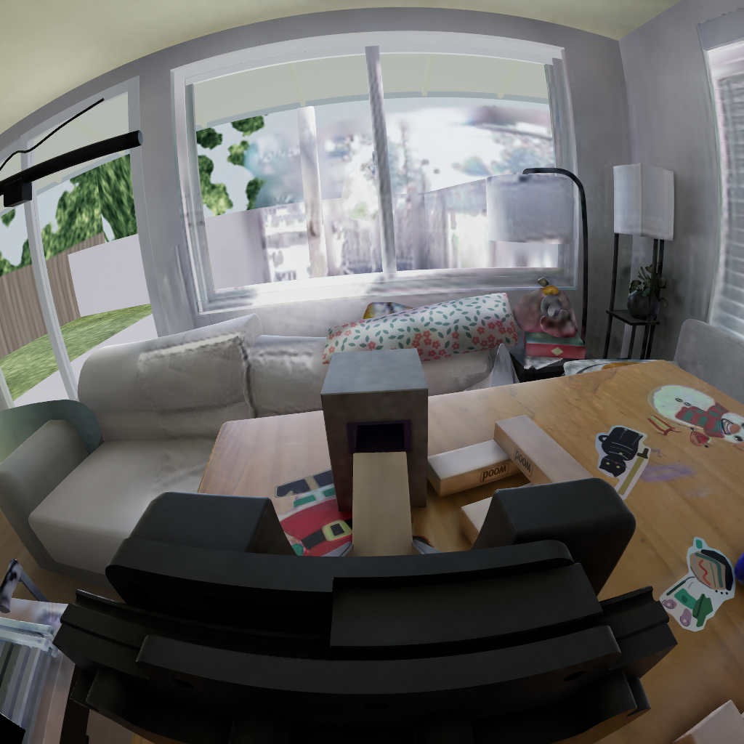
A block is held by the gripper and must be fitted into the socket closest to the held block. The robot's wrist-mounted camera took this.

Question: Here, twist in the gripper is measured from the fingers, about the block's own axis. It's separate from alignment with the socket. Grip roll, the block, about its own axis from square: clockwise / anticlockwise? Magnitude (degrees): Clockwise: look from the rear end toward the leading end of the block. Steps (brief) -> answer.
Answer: Across its leading end, its midline runs from (354, 459) to (405, 458)
Square in the fingers, that would run from (354, 460) to (405, 458)
So it's rolled about 1° clockwise
Answer: clockwise, 1°

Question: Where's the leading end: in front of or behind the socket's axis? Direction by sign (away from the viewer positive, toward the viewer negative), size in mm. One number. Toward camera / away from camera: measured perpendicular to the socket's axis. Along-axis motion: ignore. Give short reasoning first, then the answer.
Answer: Leading end at (379, 459), socket at (379, 437)
Gap along the axis ≈ 15.6 mm
Pushed straight in, it lands at (379, 441)
Its miss has a component of 3.8 px away from the viewer
Scale that way ≈ 1.62 px/mm
Offset = 3.8 / 1.62 = 2.3 mm
Answer: 2.3

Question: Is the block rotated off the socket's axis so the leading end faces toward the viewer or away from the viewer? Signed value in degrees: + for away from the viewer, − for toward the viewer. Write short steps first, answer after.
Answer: Leading end at (379, 459)
30 mm back along its center line: (381, 517)
If it were straight, that would be at (380, 501)
The difference has a component of 20.0 px away from the viewer
At about 1.65 px/mm, that's 20.0 / 1.65 = 12.1 mm
Its rear end leans asin(12.1 / 30) = 24° that way, so its leading end points toward the viewer
Answer: -24
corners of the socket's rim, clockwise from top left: (352, 425), (404, 423), (405, 449), (355, 451)
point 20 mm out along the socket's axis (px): (379, 461)
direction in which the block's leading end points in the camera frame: [-0.02, -0.73, 0.68]
